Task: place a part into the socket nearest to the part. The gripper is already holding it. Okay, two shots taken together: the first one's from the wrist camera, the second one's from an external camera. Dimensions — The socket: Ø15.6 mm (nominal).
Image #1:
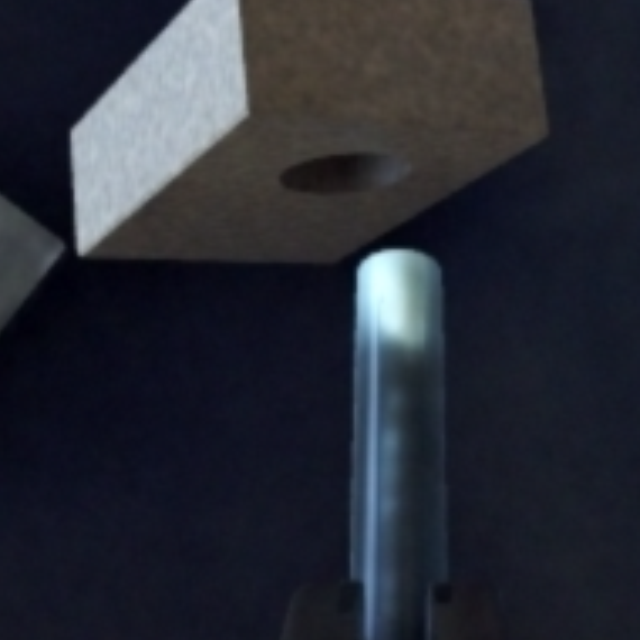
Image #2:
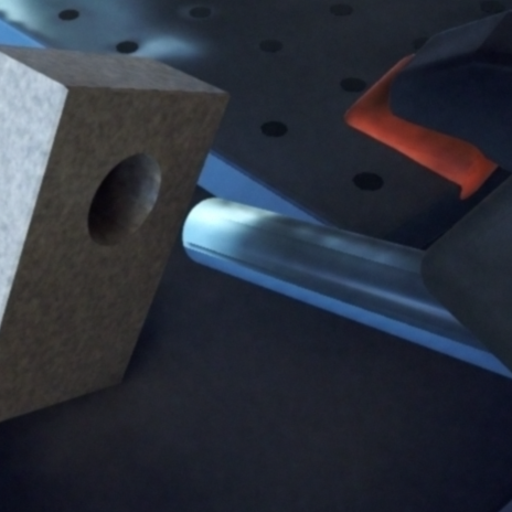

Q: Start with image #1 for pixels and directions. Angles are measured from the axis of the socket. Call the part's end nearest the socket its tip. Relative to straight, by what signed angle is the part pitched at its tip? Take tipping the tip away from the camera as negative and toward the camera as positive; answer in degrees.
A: -21°
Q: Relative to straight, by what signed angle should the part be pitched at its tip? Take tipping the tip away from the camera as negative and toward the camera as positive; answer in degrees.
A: +21°
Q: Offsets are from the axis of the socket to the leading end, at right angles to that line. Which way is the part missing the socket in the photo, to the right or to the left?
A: It's missing it to the right.
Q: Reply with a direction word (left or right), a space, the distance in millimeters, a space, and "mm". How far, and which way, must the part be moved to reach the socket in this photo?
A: left 5 mm
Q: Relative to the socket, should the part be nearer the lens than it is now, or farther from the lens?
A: Nearer
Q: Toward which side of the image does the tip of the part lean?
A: Right
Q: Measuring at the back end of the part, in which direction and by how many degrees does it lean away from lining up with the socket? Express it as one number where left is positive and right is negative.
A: +6°
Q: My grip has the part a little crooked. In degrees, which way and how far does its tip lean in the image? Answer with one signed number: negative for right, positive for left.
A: -6°
